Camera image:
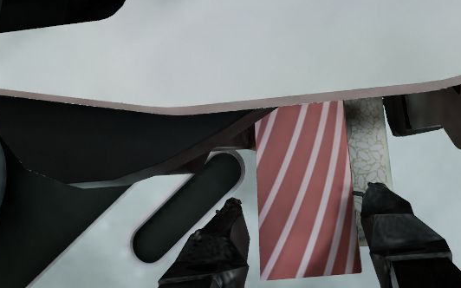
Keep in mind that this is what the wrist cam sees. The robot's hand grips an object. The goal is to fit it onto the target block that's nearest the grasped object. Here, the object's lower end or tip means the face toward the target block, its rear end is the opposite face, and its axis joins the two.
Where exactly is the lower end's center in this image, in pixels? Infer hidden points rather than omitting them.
(305, 140)

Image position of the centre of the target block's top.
(325, 127)

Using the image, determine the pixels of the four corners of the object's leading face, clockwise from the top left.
(258, 31), (336, 20), (362, 274), (268, 279)

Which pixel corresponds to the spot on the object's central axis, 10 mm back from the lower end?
(300, 129)

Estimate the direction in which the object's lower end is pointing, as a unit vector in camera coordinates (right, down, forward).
[0.20, 0.33, 0.92]

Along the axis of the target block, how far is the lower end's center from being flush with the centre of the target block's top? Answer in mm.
Unclear when looking along the axis: probably 5 to 22 mm. A side view would settle it.

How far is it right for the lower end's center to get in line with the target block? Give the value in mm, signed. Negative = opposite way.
5.2

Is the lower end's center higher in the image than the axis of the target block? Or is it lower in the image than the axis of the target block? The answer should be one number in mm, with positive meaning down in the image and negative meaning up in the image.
5.4

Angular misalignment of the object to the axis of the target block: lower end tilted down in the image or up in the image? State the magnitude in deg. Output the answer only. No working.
5° down

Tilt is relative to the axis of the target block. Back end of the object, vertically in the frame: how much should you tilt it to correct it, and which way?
5°, down
